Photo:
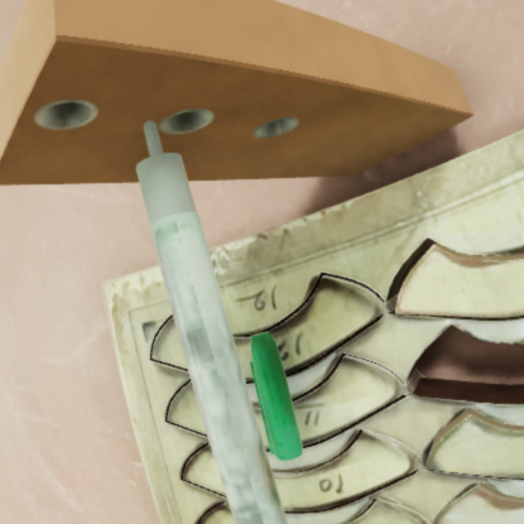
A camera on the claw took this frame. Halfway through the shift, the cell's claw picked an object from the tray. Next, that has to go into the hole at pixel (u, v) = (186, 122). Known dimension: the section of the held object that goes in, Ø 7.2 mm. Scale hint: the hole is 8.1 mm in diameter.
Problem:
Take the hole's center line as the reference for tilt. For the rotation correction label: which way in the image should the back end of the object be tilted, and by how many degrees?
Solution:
Left, 2°

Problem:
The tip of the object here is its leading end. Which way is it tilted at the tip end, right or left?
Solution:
left

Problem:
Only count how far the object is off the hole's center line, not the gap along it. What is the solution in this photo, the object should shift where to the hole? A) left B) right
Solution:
B

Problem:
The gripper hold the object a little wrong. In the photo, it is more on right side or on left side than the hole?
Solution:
Left side

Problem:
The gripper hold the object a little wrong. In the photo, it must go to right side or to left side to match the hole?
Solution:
Right side

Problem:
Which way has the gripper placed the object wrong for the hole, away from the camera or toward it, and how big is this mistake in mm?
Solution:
Toward the camera, 8.0 mm.

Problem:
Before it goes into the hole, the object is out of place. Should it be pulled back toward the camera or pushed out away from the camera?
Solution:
Pushed out
